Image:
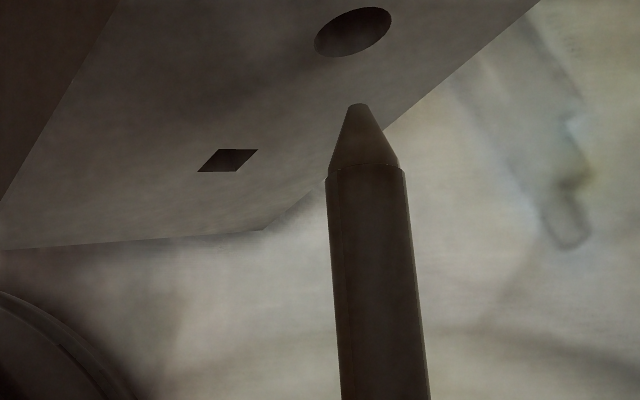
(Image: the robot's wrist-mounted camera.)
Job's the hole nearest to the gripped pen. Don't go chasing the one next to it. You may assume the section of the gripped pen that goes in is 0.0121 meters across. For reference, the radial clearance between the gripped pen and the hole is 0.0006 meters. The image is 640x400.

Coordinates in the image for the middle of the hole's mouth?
(352,33)
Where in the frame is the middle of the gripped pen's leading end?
(357,105)
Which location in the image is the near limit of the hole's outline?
(345,12)
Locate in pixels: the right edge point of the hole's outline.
(391,17)
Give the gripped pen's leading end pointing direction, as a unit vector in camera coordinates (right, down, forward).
[-0.07, -0.94, 0.33]
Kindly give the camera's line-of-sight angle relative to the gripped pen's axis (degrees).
63.6
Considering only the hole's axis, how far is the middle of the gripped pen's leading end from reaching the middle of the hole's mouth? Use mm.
12.2 mm
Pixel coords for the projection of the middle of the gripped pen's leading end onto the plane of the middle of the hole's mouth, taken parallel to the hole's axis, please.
(332,40)
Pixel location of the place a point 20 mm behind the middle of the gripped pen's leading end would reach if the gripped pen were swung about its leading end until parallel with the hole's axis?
(402,220)
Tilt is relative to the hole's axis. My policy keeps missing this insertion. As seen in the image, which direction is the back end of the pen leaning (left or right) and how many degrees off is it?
Left, 14.0 degrees
